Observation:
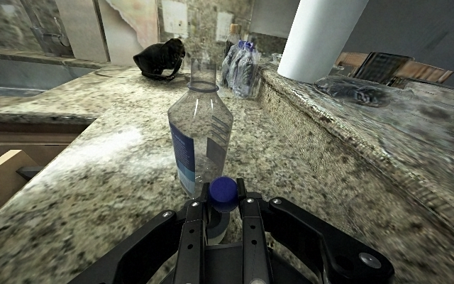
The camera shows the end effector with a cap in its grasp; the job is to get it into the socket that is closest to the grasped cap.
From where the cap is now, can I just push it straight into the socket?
No. Tilt the cap's upper end 8.6° right and 7.6° to the far side, pivoting on its bottom. Move the cap 14.8 mm left and 2.8 mm to the near side. Then guide it straight in.
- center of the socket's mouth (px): x=208, y=213
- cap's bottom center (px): x=225, y=198
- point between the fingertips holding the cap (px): x=224, y=189
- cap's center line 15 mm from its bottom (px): x=224, y=191
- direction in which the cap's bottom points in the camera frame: [0.03, 0.71, 0.71]
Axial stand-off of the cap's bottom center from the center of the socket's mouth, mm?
Hard to tell at this size: roughly 32 to 52 mm. A closer look would settle it.
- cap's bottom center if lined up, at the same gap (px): x=210, y=197
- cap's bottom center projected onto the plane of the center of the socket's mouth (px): x=221, y=213
